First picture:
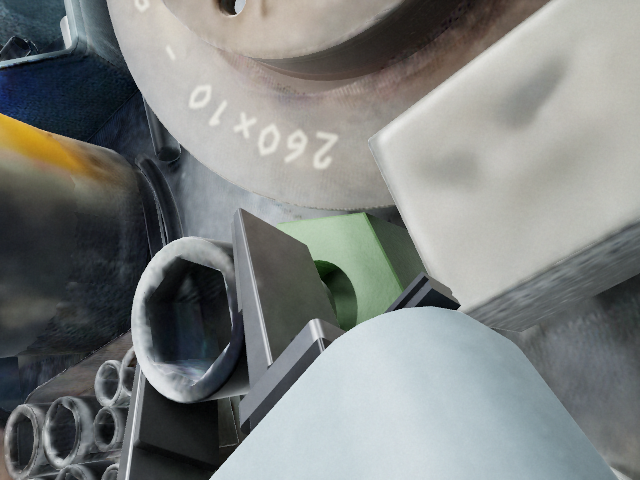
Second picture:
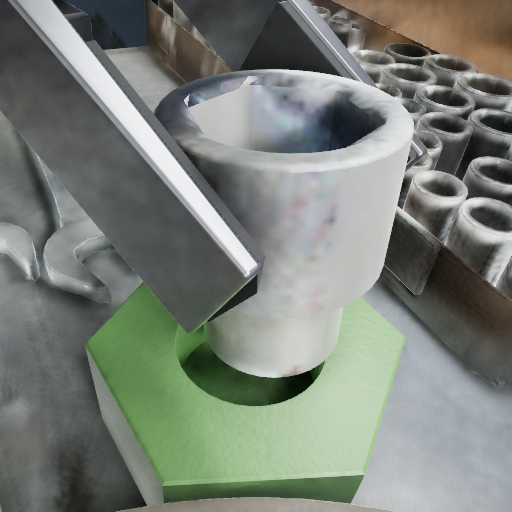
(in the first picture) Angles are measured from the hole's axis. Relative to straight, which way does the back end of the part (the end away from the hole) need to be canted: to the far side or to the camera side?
Far side
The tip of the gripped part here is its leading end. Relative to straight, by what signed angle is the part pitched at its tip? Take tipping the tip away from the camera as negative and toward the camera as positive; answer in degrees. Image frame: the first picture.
-3°
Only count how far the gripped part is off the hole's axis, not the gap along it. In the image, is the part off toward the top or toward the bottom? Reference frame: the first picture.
Bottom
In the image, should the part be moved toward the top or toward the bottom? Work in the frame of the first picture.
Top
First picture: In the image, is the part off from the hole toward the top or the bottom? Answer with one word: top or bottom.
bottom
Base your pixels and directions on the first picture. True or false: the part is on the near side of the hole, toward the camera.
False
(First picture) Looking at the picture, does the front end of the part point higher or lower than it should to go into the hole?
higher
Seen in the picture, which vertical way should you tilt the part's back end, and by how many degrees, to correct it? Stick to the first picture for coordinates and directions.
Up, 4°
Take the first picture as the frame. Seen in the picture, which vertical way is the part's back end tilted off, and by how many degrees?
Down, 4°
